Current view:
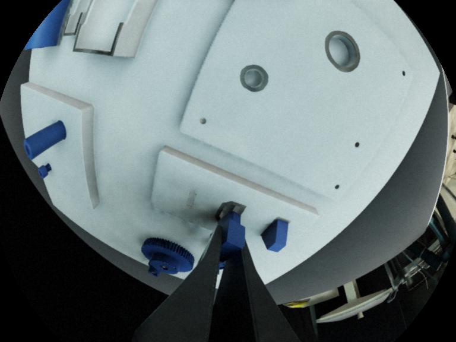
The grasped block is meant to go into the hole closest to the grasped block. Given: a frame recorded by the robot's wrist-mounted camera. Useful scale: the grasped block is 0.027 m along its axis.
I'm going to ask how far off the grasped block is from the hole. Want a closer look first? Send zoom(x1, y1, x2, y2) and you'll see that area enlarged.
zoom(170, 180, 270, 280)
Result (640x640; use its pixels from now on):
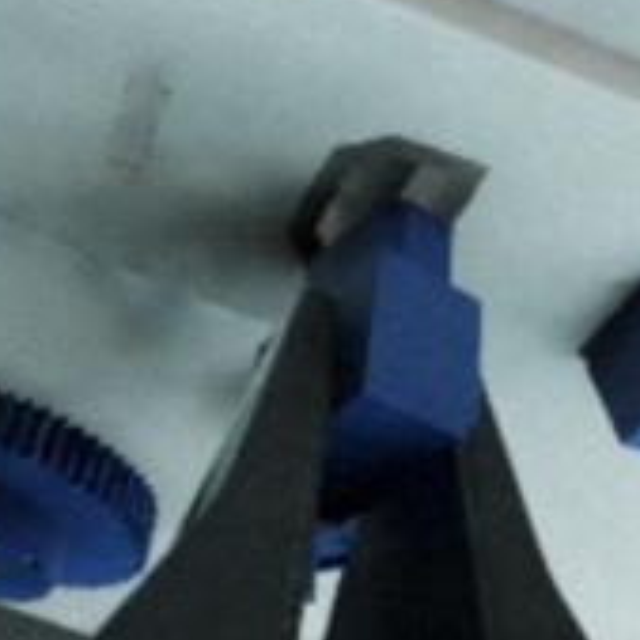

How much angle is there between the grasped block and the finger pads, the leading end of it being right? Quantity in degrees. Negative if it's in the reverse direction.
0

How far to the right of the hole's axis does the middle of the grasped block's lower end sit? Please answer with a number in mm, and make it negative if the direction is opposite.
0

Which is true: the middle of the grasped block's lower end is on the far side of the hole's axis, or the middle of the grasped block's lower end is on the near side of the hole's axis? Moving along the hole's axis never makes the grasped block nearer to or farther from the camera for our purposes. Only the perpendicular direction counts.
Far side

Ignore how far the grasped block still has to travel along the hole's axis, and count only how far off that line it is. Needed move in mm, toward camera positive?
2 mm

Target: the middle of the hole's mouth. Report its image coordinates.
(375, 216)

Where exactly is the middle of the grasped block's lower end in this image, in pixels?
(374, 249)

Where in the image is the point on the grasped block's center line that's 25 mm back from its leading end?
(350, 449)

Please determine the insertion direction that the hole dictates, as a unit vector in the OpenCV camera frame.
[0.09, -0.51, 0.85]

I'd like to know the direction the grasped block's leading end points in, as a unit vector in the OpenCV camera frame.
[0.09, -0.50, 0.86]

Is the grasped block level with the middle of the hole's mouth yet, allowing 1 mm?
No

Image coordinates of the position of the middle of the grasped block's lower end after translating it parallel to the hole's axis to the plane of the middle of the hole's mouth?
(376, 229)
